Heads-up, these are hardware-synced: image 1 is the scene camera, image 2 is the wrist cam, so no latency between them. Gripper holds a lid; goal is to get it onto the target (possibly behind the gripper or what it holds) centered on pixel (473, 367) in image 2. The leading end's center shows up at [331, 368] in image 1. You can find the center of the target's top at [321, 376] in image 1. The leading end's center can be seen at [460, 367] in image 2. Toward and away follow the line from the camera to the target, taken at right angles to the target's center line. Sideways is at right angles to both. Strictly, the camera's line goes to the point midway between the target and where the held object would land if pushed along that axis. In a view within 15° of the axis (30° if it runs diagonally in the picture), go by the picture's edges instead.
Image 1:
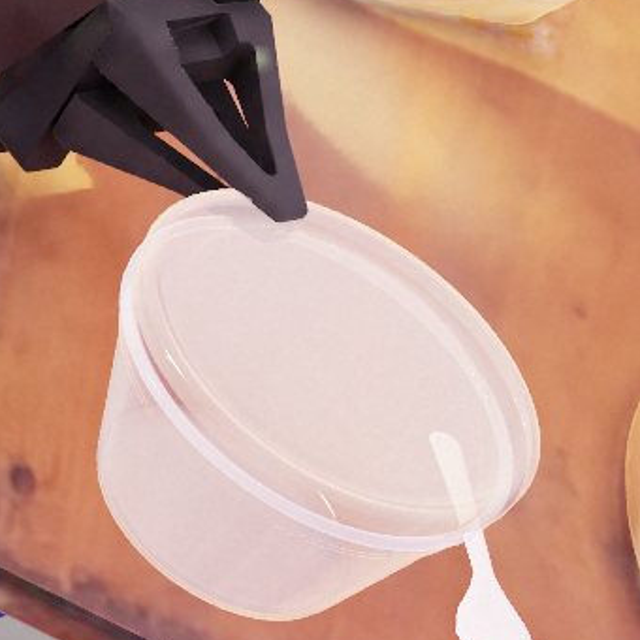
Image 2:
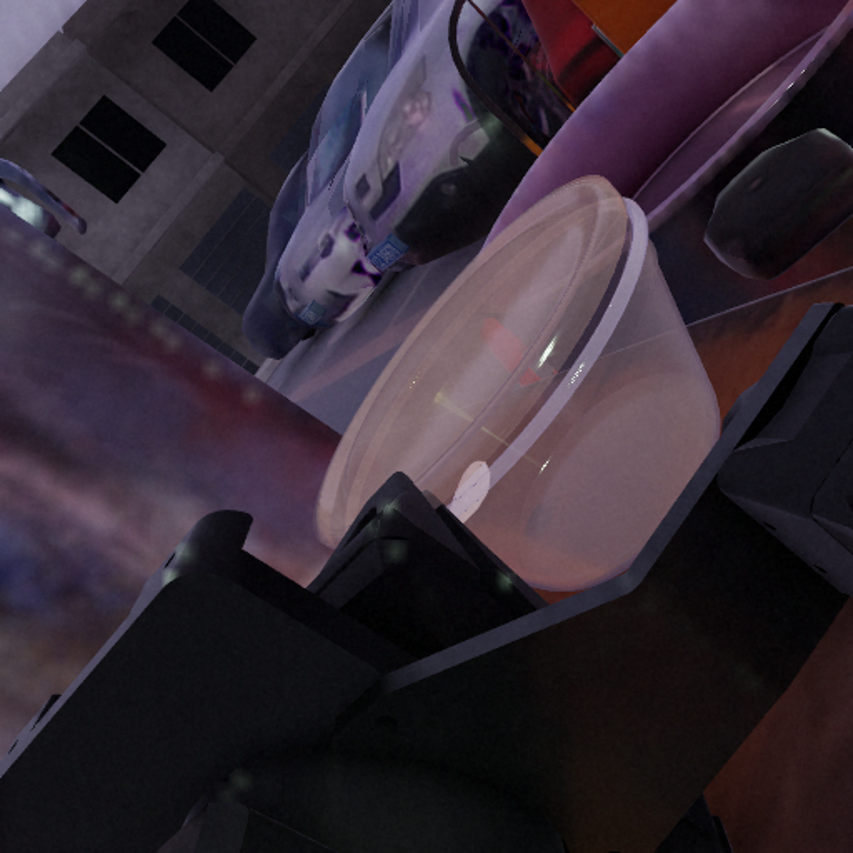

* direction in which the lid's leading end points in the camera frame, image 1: [-0.46, 0.67, 0.59]
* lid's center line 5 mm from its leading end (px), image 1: [339, 357]
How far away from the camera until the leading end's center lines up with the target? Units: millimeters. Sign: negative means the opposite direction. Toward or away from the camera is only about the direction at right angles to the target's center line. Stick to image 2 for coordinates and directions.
-0.6
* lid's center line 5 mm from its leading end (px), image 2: [449, 358]
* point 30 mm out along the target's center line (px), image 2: [401, 311]
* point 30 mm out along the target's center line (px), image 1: [368, 311]
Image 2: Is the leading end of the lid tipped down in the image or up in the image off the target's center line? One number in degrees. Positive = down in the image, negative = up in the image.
0
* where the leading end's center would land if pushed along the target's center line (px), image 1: [326, 375]
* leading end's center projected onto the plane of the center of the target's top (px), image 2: [468, 373]
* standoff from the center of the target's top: 3.3 mm
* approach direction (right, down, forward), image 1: [-0.47, 0.66, 0.59]
